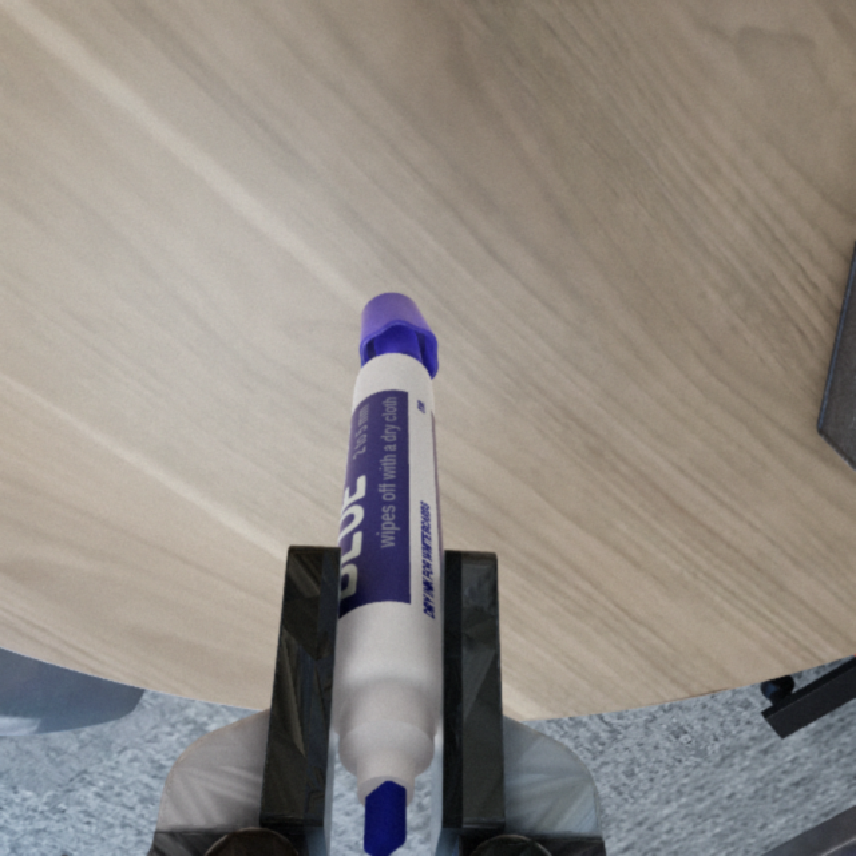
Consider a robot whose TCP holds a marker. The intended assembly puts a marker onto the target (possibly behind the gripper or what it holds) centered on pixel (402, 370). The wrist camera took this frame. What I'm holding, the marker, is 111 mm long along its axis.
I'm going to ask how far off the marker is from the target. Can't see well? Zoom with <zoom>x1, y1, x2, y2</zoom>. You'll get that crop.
<zoom>320, 310, 470, 460</zoom>
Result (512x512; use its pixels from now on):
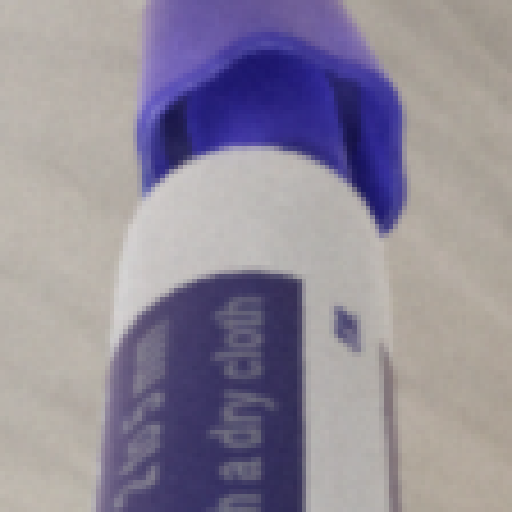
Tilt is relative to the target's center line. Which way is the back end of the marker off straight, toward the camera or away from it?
Toward the camera, by 2°.
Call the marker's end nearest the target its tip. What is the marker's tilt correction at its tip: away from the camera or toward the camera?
The tip needs 2° toward the camera.
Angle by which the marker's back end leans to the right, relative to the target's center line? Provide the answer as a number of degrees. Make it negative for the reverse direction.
-6
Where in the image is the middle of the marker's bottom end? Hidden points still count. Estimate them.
(253, 263)
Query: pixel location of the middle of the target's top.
(282, 206)
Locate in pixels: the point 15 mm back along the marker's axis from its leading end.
(251, 378)
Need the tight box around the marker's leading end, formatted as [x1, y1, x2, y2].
[122, 144, 384, 376]
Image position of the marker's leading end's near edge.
(229, 146)
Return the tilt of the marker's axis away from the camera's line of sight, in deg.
28
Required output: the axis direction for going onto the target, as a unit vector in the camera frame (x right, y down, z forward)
[-0.13, -0.51, 0.85]
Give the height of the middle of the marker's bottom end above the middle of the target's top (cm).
0.7
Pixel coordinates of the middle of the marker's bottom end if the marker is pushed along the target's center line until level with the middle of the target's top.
(243, 211)
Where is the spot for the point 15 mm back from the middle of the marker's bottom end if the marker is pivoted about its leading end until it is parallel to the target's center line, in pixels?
(277, 379)
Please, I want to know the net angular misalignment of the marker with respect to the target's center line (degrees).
6
